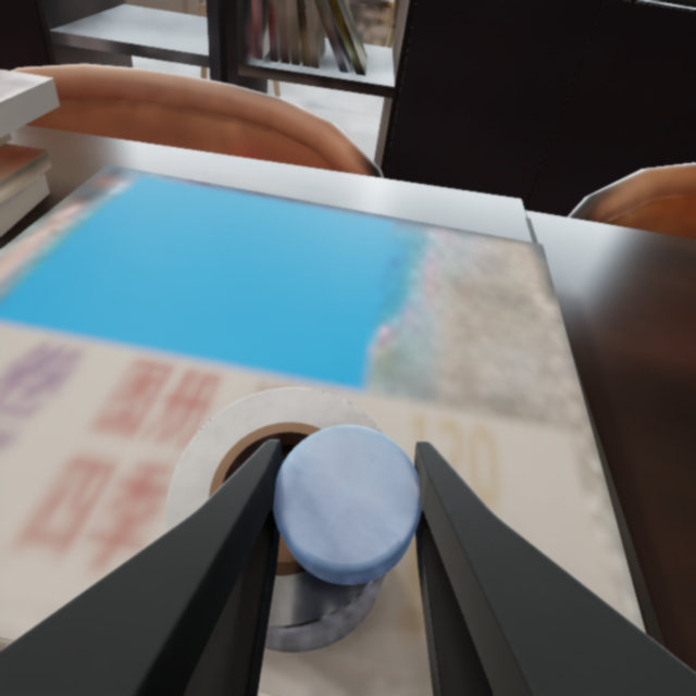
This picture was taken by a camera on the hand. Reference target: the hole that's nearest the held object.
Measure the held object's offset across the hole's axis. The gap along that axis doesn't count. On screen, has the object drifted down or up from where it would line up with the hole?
Down

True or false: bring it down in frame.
False

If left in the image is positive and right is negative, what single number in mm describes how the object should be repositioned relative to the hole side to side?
+15.7 mm

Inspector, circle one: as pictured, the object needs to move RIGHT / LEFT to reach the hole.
Left
